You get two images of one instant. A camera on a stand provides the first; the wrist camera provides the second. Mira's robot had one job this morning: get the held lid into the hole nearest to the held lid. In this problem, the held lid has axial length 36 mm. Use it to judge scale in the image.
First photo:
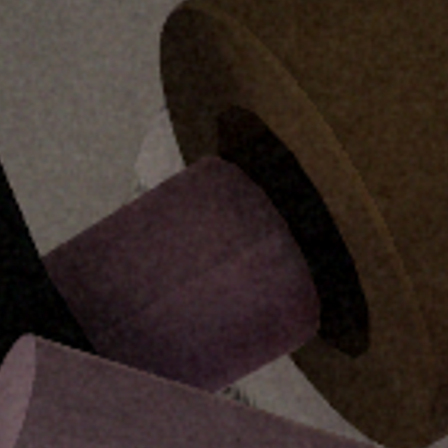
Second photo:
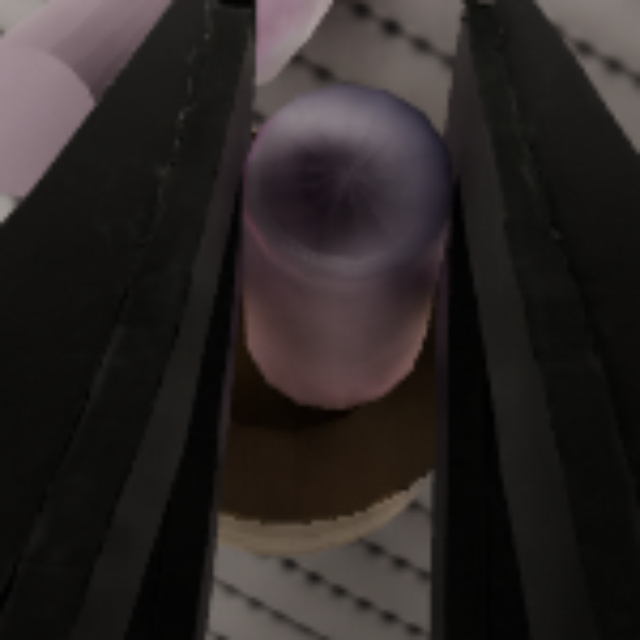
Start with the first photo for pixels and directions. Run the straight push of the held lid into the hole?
Not yet. Shift the held lid 4 mm towards the camera. Then guide it straight in.
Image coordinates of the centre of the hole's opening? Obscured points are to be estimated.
(292, 230)
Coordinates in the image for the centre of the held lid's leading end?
(265, 244)
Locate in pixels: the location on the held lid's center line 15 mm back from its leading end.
(94, 343)
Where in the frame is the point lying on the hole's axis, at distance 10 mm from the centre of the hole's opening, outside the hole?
(176, 294)
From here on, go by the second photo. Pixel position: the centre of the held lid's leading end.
(334, 325)
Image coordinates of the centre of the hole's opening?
(286, 317)
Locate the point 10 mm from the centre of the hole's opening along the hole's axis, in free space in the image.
(288, 287)
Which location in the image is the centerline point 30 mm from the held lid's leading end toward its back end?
(346, 207)
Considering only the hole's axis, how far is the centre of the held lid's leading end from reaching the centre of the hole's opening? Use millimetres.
1 mm
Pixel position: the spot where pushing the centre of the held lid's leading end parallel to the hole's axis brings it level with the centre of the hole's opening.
(334, 328)
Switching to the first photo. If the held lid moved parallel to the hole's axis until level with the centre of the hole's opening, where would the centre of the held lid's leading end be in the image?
(277, 237)
